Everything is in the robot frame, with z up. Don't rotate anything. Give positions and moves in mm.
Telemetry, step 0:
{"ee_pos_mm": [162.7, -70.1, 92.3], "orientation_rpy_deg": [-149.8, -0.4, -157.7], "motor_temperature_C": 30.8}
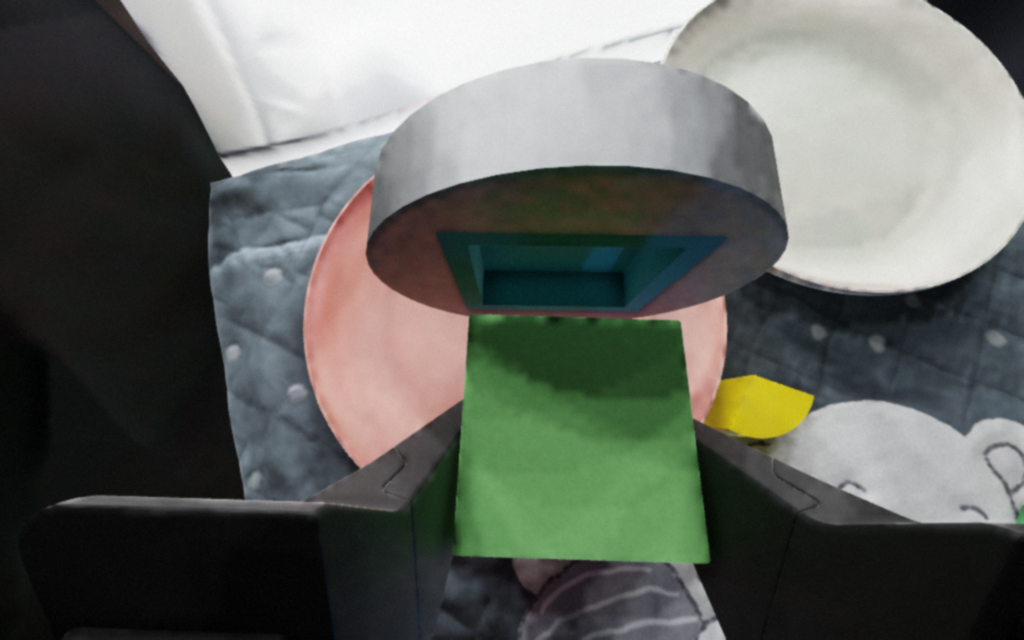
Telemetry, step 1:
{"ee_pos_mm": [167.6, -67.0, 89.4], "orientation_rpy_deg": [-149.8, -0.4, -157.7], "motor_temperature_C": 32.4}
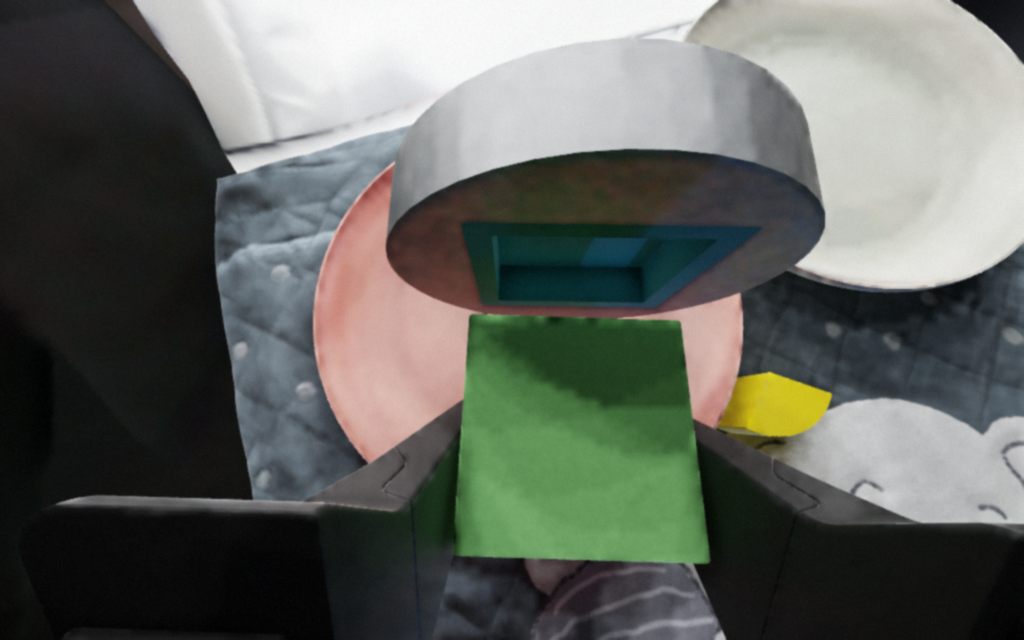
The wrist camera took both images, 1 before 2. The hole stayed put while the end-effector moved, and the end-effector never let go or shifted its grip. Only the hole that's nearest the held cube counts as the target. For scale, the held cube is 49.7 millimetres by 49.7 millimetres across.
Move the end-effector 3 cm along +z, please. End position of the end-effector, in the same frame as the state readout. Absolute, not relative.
[167.6, -67.0, 119.4]

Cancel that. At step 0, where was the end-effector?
[162.7, -70.1, 92.3]
